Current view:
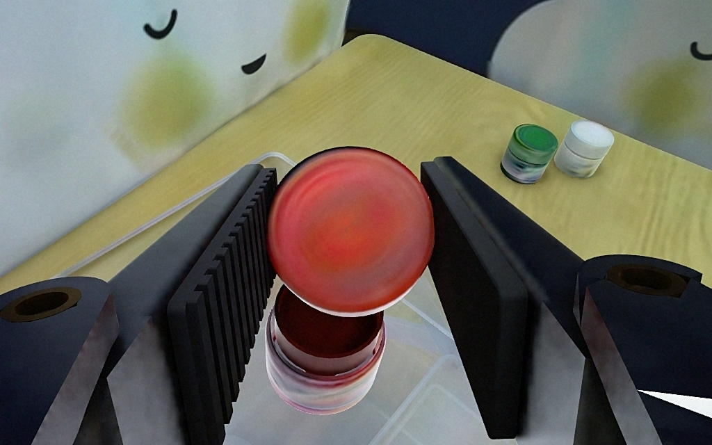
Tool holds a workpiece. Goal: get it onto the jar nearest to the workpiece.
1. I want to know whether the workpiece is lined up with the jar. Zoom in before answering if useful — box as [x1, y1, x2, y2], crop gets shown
[210, 150, 500, 440]
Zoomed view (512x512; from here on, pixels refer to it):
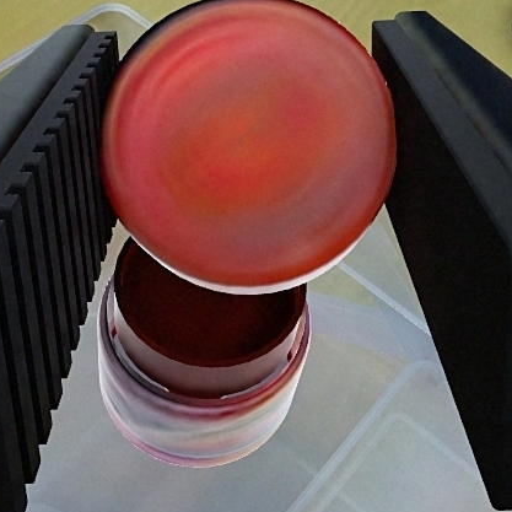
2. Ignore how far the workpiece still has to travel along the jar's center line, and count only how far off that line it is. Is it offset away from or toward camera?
Away
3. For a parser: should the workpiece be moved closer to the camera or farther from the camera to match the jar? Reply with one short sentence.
It should be moved closer to the camera.
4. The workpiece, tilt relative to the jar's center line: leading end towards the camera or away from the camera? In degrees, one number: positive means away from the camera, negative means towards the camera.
30
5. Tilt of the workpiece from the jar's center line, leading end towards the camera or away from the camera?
Away
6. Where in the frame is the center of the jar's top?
(211,278)
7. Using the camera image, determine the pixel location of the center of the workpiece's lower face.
(248,154)
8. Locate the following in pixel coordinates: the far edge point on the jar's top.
(223,201)
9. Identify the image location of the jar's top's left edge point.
(115,263)
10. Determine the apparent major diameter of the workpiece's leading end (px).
276 px
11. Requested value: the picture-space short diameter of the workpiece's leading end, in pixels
269 px
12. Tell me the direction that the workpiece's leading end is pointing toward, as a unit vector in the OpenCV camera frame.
[0.01, 0.23, 0.97]
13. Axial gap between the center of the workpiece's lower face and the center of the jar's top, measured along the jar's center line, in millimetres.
27.7 mm
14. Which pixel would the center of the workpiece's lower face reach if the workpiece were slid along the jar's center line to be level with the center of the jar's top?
(228,277)
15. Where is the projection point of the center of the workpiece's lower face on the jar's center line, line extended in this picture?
(228,155)
